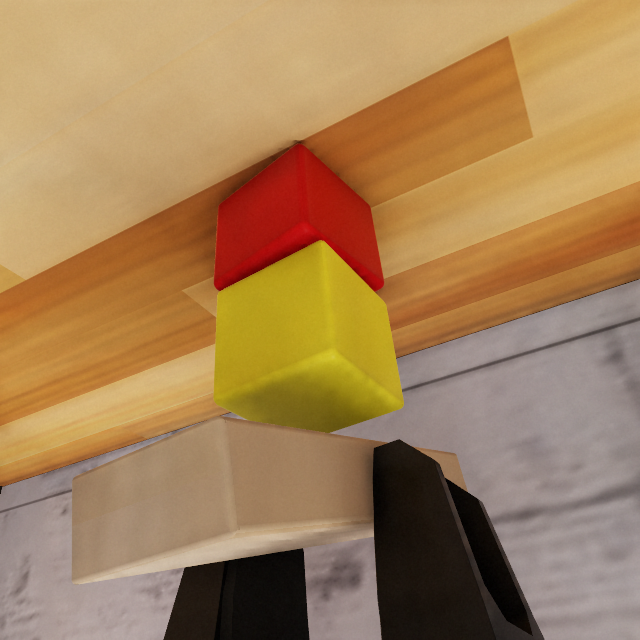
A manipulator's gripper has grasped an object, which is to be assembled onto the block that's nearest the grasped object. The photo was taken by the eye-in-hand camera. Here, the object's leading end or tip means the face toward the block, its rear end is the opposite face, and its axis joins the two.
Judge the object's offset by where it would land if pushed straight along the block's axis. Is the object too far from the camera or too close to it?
Too far from the camera, by 2.1 mm.
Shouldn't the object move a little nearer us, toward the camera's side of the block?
Yes
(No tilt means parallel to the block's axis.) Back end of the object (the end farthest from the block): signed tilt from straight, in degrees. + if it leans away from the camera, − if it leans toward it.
10°
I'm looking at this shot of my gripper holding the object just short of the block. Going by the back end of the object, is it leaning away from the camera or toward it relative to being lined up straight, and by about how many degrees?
Away from the camera, 10°
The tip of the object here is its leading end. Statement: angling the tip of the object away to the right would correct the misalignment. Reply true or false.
true
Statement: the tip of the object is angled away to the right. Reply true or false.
false
